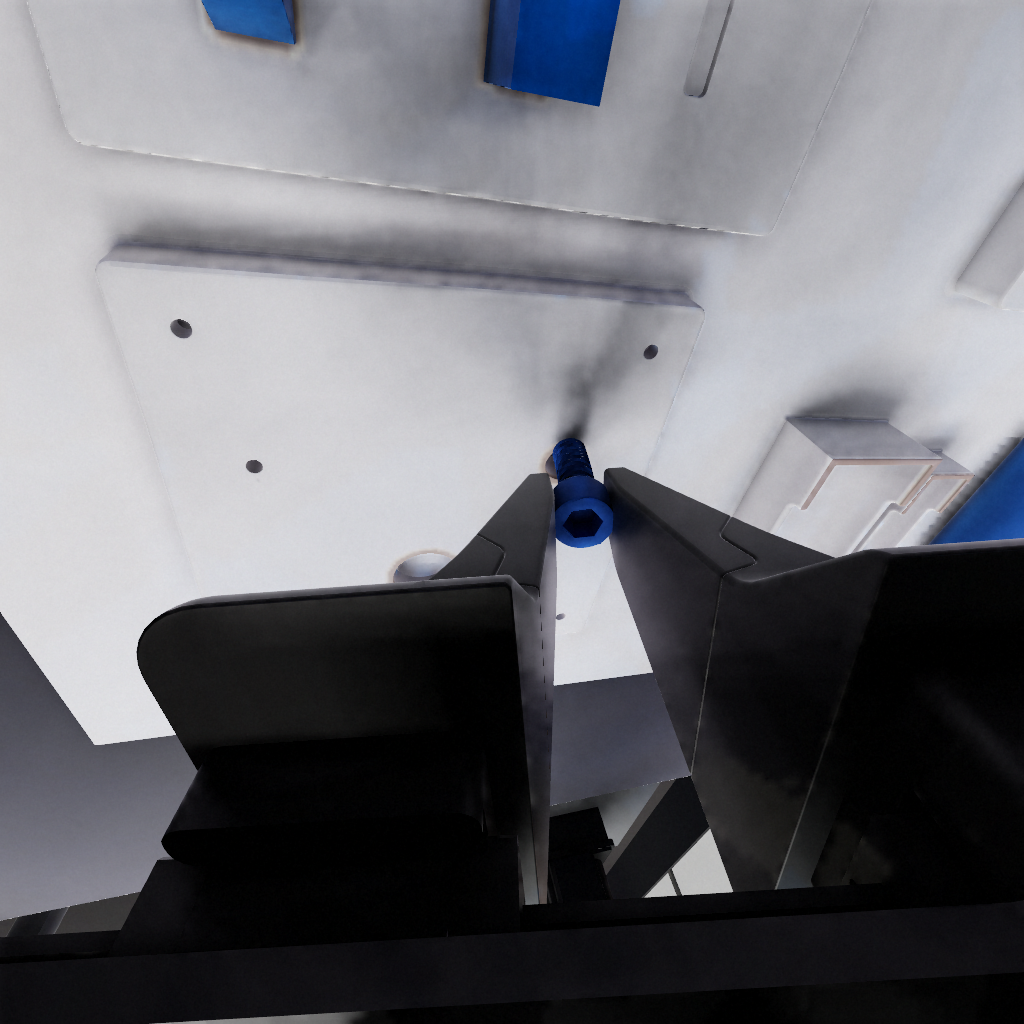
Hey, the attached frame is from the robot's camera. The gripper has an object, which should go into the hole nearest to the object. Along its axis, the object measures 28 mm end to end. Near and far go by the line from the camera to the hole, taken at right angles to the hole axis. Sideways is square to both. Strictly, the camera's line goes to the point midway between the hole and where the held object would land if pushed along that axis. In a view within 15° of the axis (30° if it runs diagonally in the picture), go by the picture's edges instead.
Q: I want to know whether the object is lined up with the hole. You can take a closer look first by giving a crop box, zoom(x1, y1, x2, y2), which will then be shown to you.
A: zoom(510, 390, 680, 560)
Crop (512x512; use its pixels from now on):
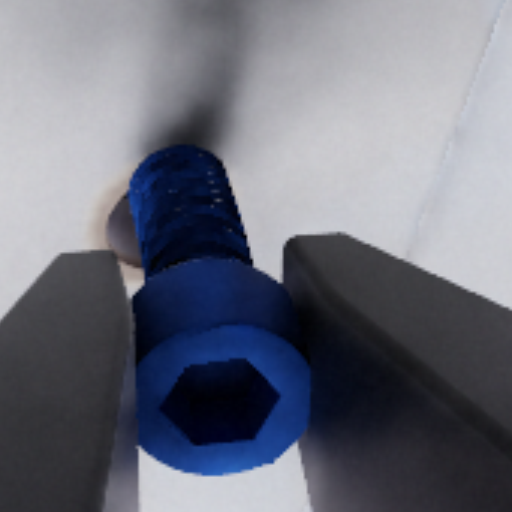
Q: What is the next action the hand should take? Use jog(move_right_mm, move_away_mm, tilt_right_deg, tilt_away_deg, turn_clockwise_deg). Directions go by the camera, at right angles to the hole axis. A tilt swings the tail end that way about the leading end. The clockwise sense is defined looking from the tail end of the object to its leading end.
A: jog(-2.7, 4.4, 9, 11, 0)
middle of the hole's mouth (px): [159, 223]
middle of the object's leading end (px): [178, 186]
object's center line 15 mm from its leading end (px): [198, 290]
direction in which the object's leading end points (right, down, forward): [-0.01, -0.59, 0.81]
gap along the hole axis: 2.2 mm
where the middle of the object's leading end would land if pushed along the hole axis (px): [170, 170]
